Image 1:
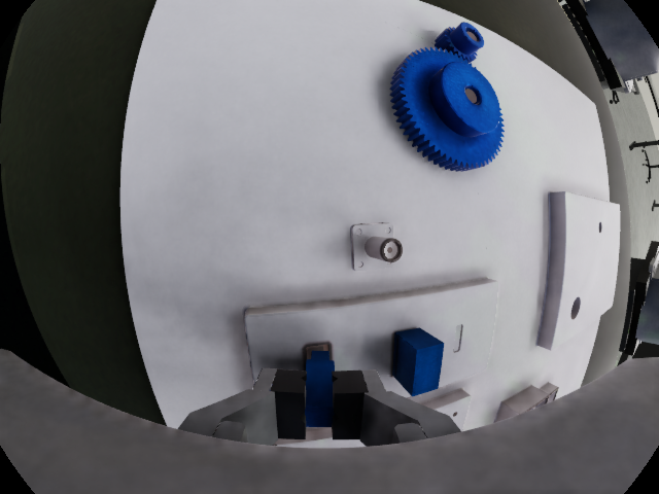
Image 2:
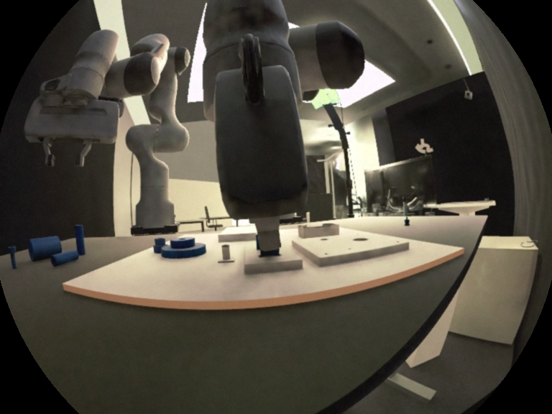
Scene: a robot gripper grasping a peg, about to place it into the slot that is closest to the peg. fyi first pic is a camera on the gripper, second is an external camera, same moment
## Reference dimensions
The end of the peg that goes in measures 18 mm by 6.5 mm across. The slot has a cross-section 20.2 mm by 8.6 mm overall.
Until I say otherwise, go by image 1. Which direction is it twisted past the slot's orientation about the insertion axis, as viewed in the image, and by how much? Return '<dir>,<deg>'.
clockwise,2.8
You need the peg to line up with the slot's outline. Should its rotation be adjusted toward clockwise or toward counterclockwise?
It should be adjusted toward counterclockwise.
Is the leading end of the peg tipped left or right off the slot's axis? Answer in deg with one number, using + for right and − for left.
11.5
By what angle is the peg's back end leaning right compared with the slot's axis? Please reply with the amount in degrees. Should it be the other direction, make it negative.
-11.5
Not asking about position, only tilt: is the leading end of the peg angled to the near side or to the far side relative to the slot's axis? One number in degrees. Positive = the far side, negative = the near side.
-0.1
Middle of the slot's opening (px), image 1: (318, 368)
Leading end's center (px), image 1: (320, 370)
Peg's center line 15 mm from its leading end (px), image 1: (320, 394)
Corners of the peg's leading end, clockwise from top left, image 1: (311, 350), (329, 350), (328, 387), (312, 387)
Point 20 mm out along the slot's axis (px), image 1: (330, 398)
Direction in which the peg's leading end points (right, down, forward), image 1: [-0.03, -0.14, 0.99]
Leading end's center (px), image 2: (269, 254)
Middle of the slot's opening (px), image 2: (269, 255)
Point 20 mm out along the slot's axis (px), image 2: (268, 235)
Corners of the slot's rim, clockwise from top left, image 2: (258, 255), (279, 253), (280, 255), (259, 257)
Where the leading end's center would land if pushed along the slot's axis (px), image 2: (269, 255)
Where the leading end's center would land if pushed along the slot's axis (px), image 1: (319, 368)
